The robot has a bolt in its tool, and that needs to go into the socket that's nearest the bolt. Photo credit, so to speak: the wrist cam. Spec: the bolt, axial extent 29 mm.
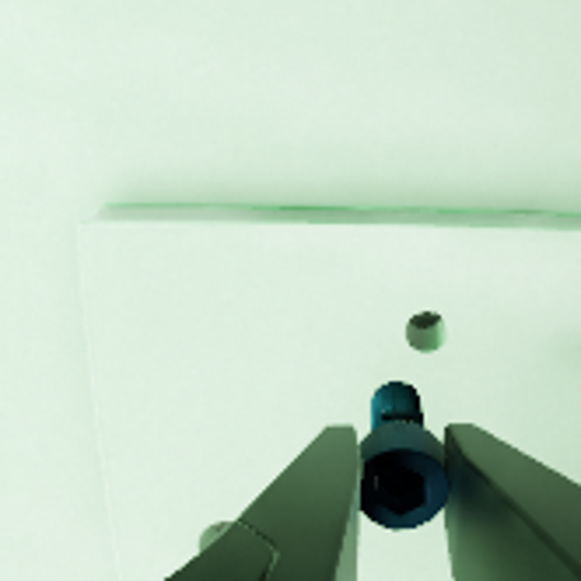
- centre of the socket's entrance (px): (427, 332)
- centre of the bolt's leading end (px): (395, 402)
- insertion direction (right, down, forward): [0.08, -0.30, 0.95]
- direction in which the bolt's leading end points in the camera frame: [0.07, -0.28, 0.96]
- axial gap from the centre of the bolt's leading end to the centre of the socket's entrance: 38 mm
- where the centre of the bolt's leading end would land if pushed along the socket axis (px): (392, 321)
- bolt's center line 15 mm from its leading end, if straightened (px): (396, 447)
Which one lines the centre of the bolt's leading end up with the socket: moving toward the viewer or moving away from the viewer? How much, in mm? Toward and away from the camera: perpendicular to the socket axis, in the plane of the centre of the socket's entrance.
3 mm away
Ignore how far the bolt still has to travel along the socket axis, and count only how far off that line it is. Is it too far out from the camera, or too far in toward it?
Too far in toward the camera, 3 mm.
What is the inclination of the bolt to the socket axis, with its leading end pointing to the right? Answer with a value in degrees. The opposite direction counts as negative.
-1
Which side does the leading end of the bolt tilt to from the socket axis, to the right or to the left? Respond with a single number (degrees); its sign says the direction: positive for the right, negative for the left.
-1
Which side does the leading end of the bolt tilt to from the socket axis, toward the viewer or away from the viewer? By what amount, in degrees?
1° away
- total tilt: 1°
